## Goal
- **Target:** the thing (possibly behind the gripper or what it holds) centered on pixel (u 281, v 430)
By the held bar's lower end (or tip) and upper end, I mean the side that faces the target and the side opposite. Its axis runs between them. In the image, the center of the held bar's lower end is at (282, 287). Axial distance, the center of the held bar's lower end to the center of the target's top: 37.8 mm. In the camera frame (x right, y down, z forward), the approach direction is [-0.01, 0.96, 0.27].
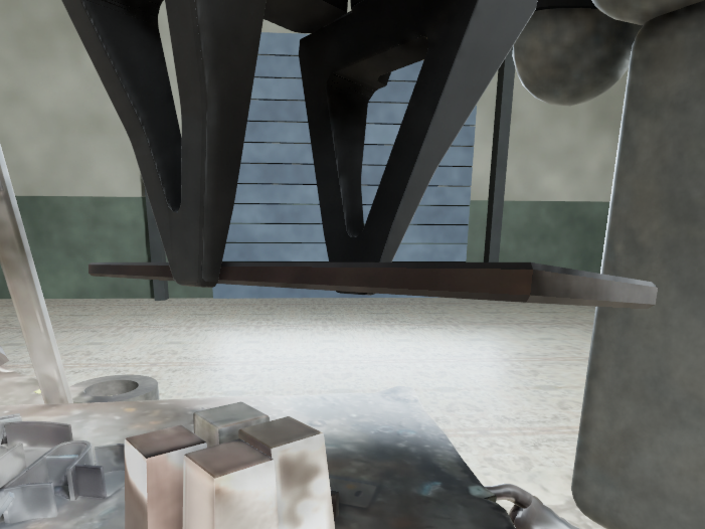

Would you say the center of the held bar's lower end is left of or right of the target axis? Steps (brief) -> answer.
Lower end at (282, 287), target at (281, 430)
Gap along the axis ≈ 37.8 mm
Pushed straight on, it lands at (285, 433)
Its miss has a component of 4.3 px right
Scale that way ≈ 3.84 px/mm
Offset = 4.3 / 3.84 = 1.1 mm
=> Right

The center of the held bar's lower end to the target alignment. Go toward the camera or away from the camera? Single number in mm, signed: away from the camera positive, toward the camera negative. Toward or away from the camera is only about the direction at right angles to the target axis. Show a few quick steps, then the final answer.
Lower end at (282, 287), target at (281, 430)
Gap along the axis ≈ 37.8 mm
Pushed straight on, it lands at (285, 433)
Its miss has a component of 3.2 px toward the camera
Scale that way ≈ 1.45 px/mm
Offset = 3.2 / 1.45 = 2.2 mm
=> 2.2

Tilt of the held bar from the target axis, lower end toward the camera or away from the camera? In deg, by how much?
7 deg toward

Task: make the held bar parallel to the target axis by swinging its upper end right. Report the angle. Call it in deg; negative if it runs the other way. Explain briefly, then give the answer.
Lower end at (282, 287)
10 mm back along its center line: (283, 244)
If it were straight, that would be at (281, 244)
The difference has a component of 2.8 px right
At about 4.25 px/mm, that's 2.8 / 4.25 = 0.7 mm
Its upper end leans asin(0.7 / 10) = 4° that way, so its lower end points left
=> -4

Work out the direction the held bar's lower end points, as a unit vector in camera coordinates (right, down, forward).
[-0.06, 0.99, 0.15]

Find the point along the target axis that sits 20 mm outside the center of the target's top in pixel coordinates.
(279, 356)
